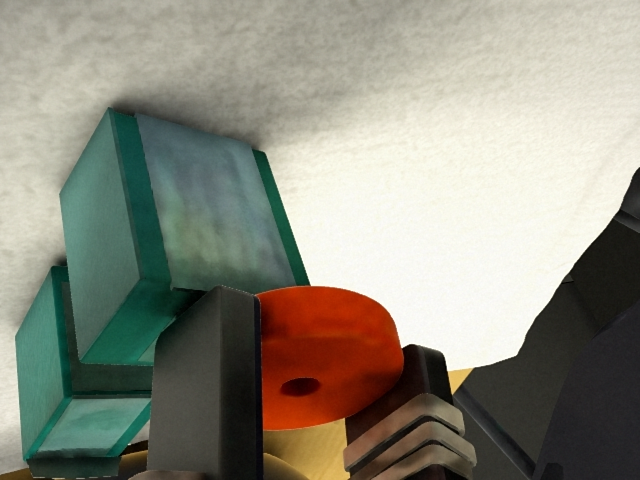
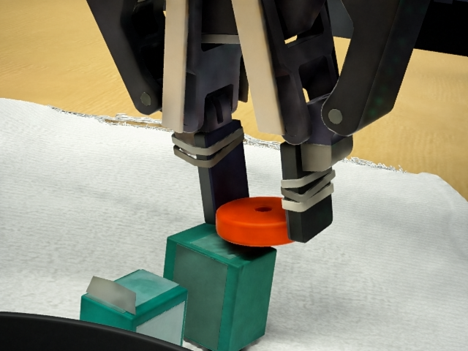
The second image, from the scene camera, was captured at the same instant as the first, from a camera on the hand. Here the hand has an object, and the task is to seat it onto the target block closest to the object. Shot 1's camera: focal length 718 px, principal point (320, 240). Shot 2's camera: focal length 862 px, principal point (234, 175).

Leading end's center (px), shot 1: (293, 340)
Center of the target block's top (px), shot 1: (202, 335)
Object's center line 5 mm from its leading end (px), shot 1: (297, 365)
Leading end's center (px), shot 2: (263, 231)
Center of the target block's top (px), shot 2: (222, 240)
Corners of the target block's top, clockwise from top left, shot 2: (166, 234), (208, 219), (278, 246), (238, 264)
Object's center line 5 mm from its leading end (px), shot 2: (263, 219)
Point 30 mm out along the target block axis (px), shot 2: (231, 166)
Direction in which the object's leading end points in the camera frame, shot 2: [0.03, 0.96, 0.26]
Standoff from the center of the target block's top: 5 mm
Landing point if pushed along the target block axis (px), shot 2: (261, 244)
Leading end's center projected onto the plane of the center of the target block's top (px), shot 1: (285, 314)
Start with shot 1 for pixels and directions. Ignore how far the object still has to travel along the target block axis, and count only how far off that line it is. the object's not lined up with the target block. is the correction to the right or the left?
to the left
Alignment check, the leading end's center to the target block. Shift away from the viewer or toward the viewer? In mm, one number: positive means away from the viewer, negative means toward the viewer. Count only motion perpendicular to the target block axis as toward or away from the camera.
-1
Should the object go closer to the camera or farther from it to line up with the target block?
Closer
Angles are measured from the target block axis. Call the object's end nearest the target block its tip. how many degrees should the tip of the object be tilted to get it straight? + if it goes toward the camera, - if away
+4°
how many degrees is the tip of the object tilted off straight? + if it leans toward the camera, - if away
-4°
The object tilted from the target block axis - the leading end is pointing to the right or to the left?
Right
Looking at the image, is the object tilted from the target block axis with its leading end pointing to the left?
No
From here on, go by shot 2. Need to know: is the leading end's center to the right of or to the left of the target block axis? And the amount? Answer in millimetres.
Right, 15 mm
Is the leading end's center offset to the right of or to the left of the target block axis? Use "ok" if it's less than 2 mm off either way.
Right
